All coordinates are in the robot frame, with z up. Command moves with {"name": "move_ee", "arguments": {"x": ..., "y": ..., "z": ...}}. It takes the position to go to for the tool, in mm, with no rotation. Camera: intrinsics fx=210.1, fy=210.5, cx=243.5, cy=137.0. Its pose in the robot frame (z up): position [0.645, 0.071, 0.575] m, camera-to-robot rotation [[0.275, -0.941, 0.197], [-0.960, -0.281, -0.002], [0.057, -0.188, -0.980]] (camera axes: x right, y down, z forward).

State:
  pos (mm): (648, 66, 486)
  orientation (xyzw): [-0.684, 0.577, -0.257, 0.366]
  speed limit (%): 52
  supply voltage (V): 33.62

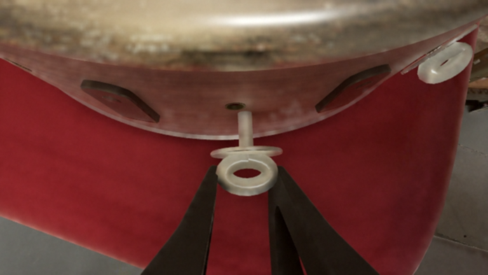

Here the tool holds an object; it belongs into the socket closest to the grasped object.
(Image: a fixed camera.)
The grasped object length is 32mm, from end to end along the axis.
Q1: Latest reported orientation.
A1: [-0.684, 0.577, -0.257, 0.366]
